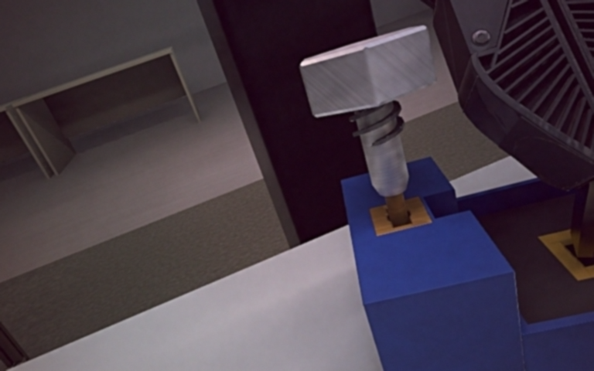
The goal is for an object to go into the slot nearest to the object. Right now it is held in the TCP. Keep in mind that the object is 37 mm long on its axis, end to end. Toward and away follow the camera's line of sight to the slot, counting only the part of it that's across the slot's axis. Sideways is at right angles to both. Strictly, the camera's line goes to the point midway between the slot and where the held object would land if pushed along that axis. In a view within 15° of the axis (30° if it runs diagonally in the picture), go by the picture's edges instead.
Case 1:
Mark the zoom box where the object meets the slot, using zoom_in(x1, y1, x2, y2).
zoom_in(414, 150, 594, 330)
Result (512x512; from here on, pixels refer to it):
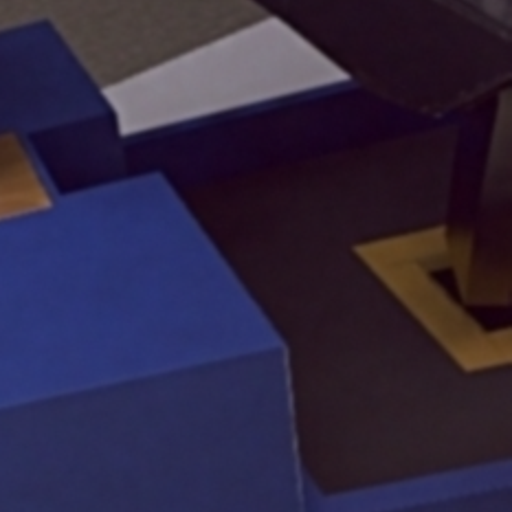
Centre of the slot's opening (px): [481, 286]
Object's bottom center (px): [475, 269]
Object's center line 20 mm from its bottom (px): [489, 140]
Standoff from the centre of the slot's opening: 4.9 mm
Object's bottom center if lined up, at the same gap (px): [480, 253]
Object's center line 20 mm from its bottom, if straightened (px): [472, 124]
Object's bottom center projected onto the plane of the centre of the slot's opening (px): [476, 302]

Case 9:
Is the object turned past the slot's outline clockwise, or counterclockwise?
clockwise

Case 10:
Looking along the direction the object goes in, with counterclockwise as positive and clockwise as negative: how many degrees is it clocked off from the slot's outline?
-19°

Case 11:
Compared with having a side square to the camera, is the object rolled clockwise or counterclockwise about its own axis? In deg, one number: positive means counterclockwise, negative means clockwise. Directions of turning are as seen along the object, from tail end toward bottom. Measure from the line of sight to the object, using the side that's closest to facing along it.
14

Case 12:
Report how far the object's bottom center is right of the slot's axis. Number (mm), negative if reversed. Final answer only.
-0.5

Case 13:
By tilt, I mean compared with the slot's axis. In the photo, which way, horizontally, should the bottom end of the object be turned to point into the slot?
Right

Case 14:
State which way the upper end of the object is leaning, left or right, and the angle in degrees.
Right, 4 degrees

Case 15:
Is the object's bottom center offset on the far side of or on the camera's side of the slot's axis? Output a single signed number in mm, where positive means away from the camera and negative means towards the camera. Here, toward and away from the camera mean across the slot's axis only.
-3.1

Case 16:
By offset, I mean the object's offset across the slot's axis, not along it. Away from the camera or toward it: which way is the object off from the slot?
toward

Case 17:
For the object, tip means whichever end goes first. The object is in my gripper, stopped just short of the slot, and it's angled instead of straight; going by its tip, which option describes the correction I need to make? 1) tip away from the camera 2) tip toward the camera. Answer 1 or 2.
2

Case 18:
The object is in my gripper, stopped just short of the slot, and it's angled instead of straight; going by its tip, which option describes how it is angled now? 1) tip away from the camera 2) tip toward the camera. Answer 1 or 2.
1
